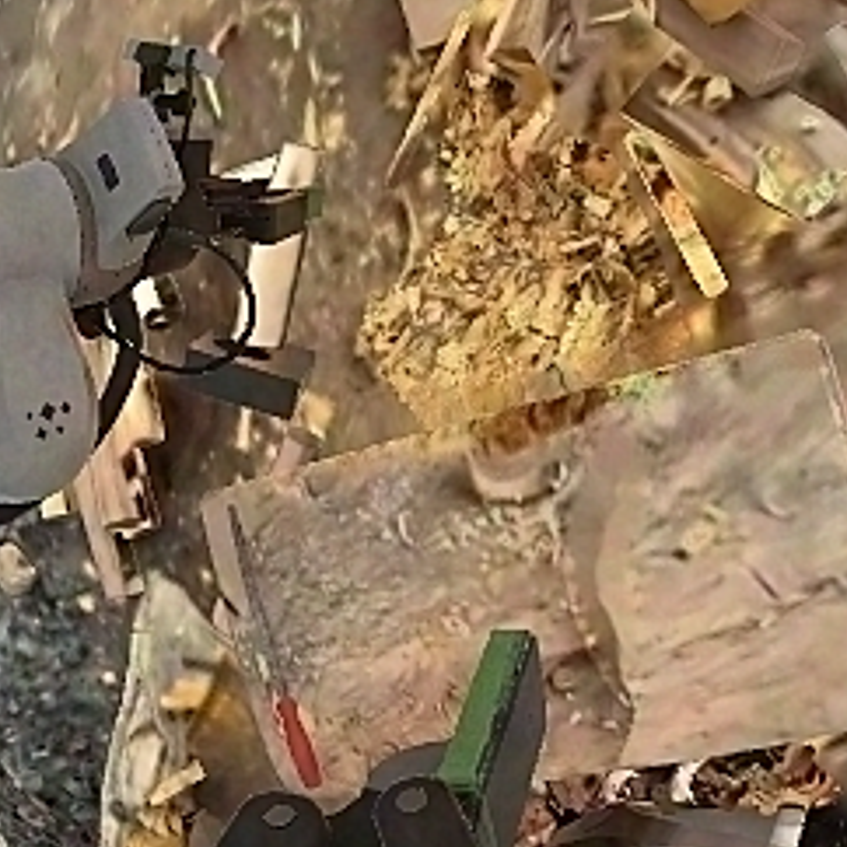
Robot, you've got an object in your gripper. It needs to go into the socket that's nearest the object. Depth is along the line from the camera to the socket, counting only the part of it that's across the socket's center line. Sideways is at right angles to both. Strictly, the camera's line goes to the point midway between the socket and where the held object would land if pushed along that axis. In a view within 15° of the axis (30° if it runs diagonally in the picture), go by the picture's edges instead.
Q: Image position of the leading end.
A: (257, 342)

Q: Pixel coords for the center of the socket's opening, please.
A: (242, 349)

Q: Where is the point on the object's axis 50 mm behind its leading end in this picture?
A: (270, 277)

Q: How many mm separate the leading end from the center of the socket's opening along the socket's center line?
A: Can't tell exactly from this far: about 0 to 26 mm. A closer look would settle it.

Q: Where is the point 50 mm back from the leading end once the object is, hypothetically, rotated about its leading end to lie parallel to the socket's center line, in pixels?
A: (275, 279)

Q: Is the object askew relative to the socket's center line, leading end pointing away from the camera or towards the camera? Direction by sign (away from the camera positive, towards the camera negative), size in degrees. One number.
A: -4

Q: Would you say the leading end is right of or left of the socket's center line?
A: Right

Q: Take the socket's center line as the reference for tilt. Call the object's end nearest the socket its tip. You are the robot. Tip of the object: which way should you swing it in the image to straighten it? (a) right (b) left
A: b

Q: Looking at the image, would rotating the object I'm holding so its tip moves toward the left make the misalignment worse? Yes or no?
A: No
